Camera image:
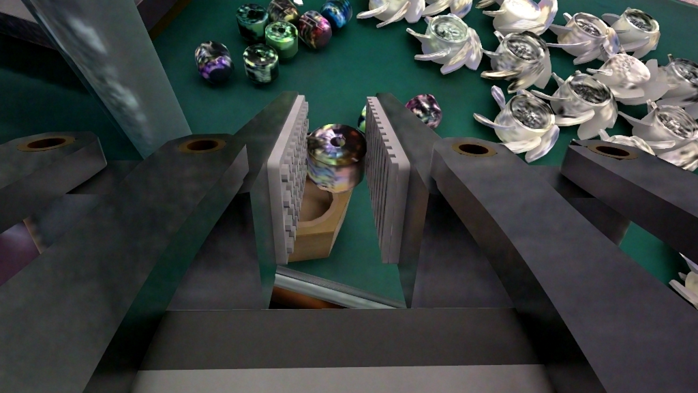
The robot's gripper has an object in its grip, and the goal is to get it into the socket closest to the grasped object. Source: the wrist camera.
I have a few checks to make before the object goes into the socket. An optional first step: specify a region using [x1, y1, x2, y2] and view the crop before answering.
[230, 80, 440, 290]
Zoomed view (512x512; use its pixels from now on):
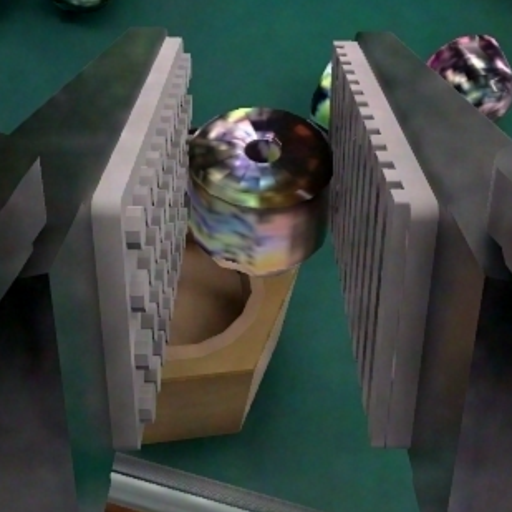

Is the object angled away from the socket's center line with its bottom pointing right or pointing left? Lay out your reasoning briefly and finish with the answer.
Bottom at (257, 243)
10 mm back along its center line: (260, 190)
If it were straight, that would be at (265, 203)
The difference has a component of 5.7 px left
At about 7.74 px/mm, that's 5.7 / 7.74 = 0.7 mm
Its back end leans asin(0.7 / 10) = 4° that way, so its bottom points right
=> right

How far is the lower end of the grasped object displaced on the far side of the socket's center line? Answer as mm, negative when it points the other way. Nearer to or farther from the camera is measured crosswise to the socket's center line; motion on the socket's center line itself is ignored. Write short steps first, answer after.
Bottom at (257, 243), socket at (175, 274)
Gap along the axis ≈ 20.3 mm
Pushed straight in, it lands at (245, 307)
Its miss has a component of 25.5 px to the near side
Scale that way ≈ 5.51 px/mm
Offset = 25.5 / 5.51 = 4.6 mm
=> -4.6

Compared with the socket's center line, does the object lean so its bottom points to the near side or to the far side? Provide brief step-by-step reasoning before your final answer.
If it were straight, the object would be seen about 31° from end-on
It's seen about 43° from end-on
Its back end leans 43 - 31 = 12° to the far side, so its bottom points to the near side
=> near side
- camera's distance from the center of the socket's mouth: 13.4 cm
